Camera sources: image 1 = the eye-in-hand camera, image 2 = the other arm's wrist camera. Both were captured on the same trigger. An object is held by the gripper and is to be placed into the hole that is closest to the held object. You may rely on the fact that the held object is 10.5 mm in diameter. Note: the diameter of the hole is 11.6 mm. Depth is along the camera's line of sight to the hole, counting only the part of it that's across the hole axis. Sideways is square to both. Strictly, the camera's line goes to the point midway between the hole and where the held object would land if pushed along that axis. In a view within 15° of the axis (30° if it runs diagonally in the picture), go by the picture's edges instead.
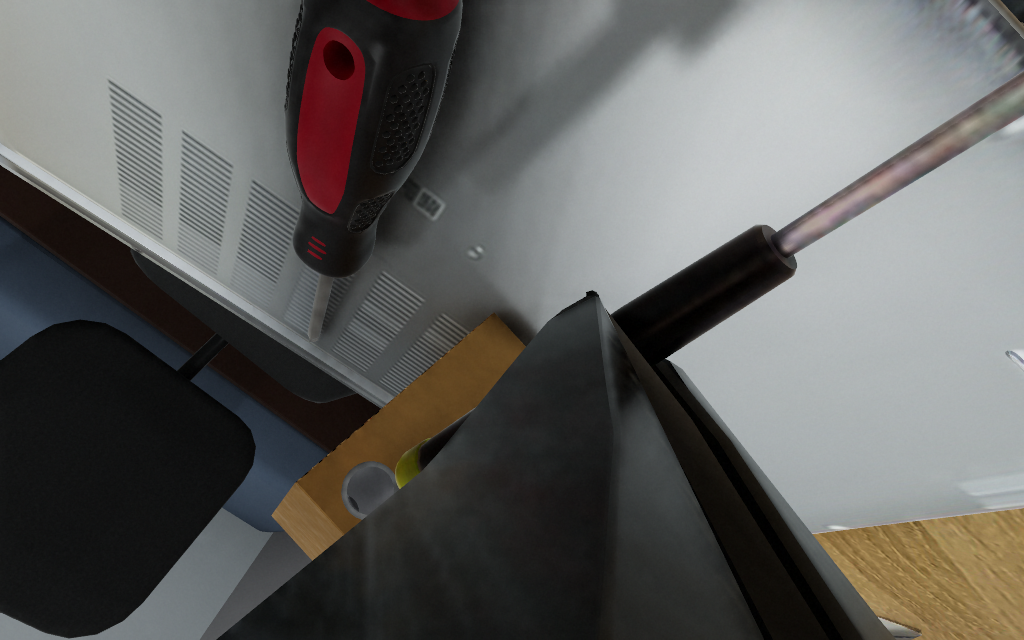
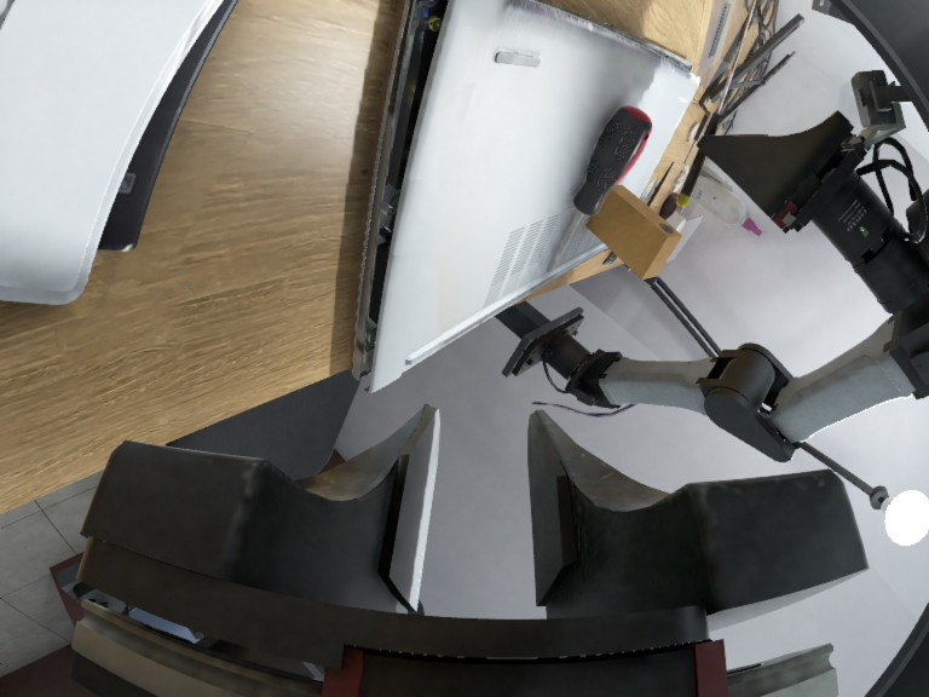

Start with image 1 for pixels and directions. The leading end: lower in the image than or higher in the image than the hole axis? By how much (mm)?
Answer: 1.4 mm lower
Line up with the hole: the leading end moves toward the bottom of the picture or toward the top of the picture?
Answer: Up
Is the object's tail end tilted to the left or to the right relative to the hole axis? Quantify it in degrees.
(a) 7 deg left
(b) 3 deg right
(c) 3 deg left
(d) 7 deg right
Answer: d
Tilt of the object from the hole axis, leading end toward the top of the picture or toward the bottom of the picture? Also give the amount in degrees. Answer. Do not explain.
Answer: 5 deg down
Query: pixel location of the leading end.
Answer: (413, 476)
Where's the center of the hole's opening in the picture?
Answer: (370, 490)
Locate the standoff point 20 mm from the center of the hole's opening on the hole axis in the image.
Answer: (394, 471)
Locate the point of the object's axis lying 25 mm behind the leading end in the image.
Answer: (475, 437)
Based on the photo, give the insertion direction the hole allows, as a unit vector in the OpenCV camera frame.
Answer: [-0.47, 0.45, 0.76]
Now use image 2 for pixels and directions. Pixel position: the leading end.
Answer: (680, 205)
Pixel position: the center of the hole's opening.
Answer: (666, 228)
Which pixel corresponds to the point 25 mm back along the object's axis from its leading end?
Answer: (691, 179)
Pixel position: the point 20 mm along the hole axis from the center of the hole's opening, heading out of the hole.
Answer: (677, 209)
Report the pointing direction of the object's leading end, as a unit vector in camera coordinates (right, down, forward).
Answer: [-0.21, 0.76, 0.62]
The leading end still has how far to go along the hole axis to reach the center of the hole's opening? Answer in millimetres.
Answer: 23.6 mm
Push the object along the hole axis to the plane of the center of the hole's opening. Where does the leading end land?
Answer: (667, 227)
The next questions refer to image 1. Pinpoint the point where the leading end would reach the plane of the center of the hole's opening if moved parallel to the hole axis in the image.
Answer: (383, 497)
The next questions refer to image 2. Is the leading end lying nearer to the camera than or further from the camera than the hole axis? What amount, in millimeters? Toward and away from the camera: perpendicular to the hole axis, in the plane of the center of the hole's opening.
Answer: 3.5 mm further
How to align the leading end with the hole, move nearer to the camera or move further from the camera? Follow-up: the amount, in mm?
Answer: 3.5 mm nearer
